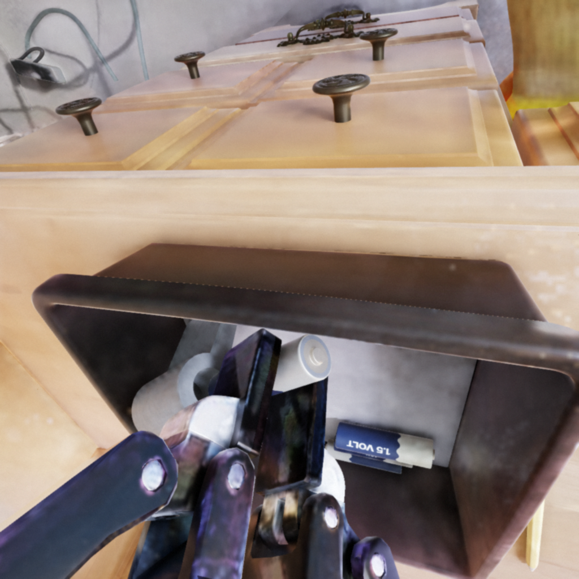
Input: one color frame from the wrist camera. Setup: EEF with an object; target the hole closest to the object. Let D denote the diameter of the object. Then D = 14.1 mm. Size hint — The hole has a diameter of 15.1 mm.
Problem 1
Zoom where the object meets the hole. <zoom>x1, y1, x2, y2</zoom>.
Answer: <zoom>160, 290, 330, 460</zoom>
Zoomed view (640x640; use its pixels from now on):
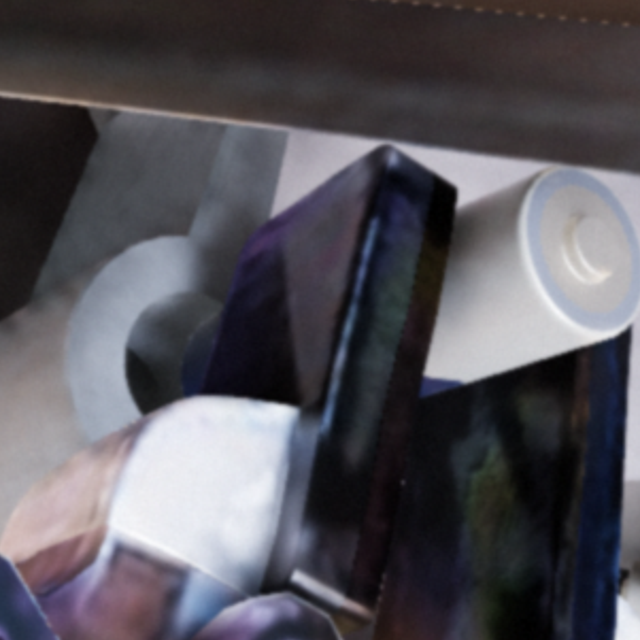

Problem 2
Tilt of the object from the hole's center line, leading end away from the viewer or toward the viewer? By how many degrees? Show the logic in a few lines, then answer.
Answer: If it were straight, the object would be seen about 35° from end-on
It's seen about 35° from end-on
Its rear end leans 35 - 35 = 0°
Final answer: 0°

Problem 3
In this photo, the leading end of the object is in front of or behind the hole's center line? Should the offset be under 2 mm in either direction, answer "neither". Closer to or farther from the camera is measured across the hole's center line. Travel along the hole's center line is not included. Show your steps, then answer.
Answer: Leading end at [239, 380], hole at [192, 366]
Gap along the axis ≈ 0.9 mm
Pushed straight in, it lands at [234, 382]
Its miss has a component of 33.2 px away from the viewer
Scale that way ≈ 8.53 px/mm
Offset = 33.2 / 8.53 = 3.9 mm
Final answer: behind

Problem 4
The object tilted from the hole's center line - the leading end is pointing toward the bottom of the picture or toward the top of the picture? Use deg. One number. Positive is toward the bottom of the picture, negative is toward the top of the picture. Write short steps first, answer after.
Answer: Leading end at [239, 380]
50 mm back along its center line: [594, 245]
If it were straight, that would be at [587, 231]
The difference has a component of 15.4 px toward the bottom of the picture
At about 12.94 px/mm, that's 15.4 / 12.94 = 1.2 mm
Its rear end leans asin(1.2 / 50) = 1° that way, so its leading end points toward the top of the picture
Final answer: -1

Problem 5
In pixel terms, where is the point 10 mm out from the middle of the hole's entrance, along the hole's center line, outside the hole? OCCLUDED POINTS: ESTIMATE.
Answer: [248, 340]

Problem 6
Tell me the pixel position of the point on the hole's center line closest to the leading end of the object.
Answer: [197, 364]

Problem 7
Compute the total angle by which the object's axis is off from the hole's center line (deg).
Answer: 1°
